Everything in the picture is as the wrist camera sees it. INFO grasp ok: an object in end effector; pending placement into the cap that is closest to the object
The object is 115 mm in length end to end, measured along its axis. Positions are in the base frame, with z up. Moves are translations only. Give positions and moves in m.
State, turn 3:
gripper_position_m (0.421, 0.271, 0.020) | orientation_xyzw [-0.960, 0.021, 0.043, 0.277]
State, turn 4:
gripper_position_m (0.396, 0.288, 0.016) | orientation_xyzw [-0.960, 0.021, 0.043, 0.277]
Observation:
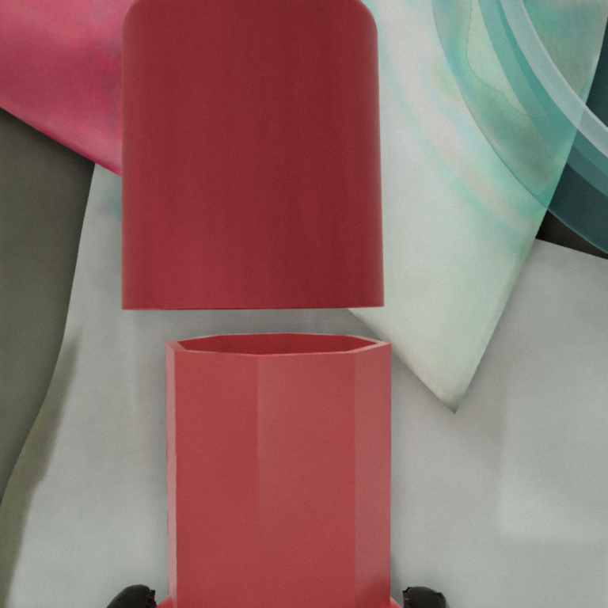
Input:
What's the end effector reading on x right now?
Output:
0.396 m
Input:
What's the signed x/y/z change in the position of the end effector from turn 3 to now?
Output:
(-0.025, 0.017, -0.004)
